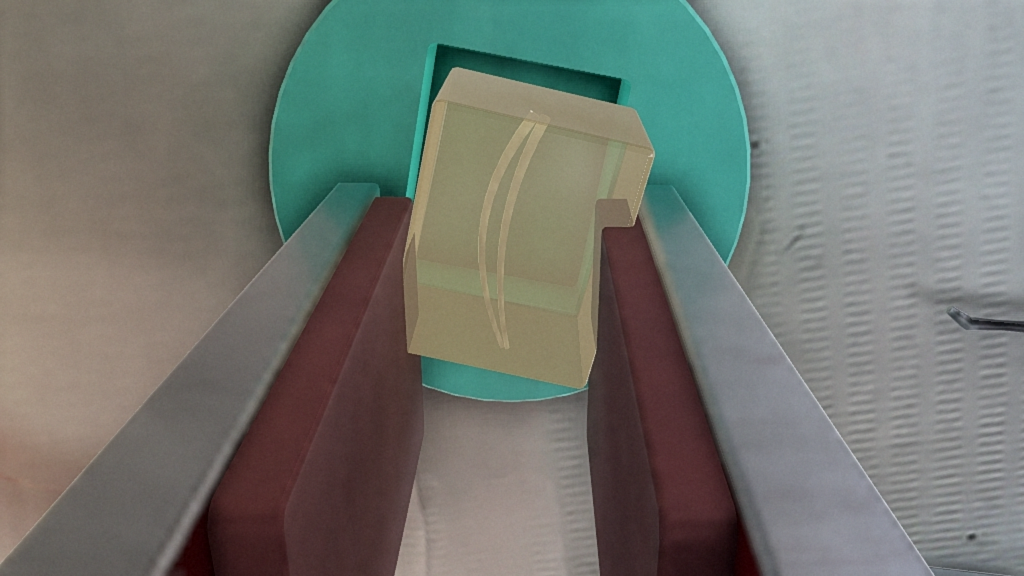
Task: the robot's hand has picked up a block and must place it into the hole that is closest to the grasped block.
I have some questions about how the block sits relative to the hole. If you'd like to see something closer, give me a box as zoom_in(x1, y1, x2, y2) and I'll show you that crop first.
zoom_in(310, 0, 810, 500)
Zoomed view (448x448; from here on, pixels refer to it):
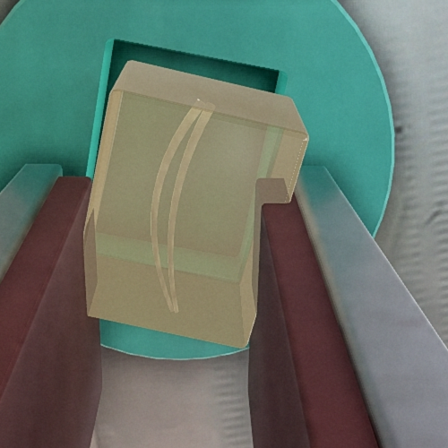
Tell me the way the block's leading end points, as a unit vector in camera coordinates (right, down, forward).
[0.03, -0.40, 0.91]
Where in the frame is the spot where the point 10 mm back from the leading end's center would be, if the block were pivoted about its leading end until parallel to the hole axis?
(185, 201)
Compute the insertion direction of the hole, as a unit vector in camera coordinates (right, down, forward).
[0.02, -0.31, 0.95]
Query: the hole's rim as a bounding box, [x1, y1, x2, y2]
[74, 37, 289, 281]
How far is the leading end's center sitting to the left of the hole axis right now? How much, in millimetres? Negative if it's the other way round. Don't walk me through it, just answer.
-1
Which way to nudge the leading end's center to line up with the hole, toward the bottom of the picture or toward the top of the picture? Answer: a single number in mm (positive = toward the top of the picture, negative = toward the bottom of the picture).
1
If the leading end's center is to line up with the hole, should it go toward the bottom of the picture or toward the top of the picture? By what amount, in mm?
Up, 1 mm
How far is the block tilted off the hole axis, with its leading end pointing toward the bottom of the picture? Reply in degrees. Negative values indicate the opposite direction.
-6
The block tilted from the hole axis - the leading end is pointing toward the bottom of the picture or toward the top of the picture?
Up
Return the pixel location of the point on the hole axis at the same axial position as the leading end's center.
(176, 172)
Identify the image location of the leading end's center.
(187, 177)
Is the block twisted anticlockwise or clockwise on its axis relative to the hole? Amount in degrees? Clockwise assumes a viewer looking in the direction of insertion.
Clockwise, 2°
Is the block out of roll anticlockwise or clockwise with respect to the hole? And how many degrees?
Clockwise, 2°
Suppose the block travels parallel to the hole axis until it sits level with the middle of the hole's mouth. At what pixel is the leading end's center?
(187, 170)
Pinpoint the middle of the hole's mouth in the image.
(177, 165)
